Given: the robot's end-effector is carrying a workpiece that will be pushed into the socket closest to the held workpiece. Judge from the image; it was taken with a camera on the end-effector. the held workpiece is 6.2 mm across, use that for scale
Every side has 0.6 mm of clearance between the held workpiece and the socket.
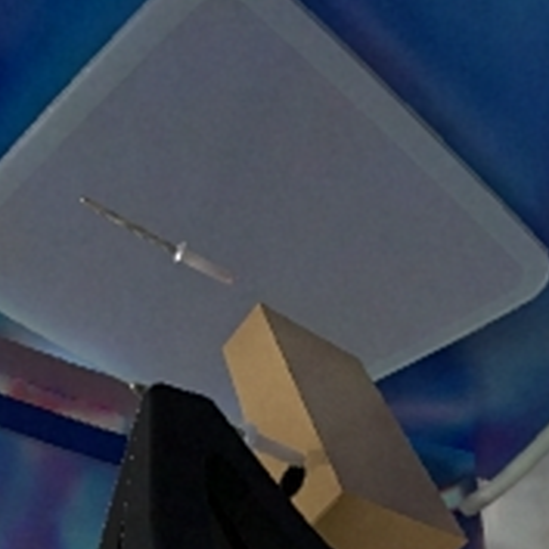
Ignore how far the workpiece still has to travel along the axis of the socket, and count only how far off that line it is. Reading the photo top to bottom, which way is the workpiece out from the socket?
Toward the top
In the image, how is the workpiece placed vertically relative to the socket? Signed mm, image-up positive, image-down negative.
+4.5 mm
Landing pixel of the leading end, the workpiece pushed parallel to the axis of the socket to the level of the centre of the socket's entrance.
[309, 464]
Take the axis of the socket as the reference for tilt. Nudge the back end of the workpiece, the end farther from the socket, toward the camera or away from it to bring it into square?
Away from it
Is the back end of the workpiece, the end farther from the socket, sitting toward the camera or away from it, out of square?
Toward the camera
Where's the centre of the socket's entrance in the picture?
[292, 480]
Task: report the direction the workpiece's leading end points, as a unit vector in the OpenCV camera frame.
[0.69, 0.52, 0.50]
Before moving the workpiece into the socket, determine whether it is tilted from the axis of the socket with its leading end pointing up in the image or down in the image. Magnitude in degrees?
1.4° up
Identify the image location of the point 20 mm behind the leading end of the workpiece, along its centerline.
[236, 433]
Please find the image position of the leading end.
[302, 461]
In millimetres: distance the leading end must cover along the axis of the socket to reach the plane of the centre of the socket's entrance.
2.0 mm
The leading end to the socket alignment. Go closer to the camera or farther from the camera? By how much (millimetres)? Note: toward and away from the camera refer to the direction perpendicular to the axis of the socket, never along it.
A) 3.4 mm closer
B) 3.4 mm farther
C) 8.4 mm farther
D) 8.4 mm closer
B
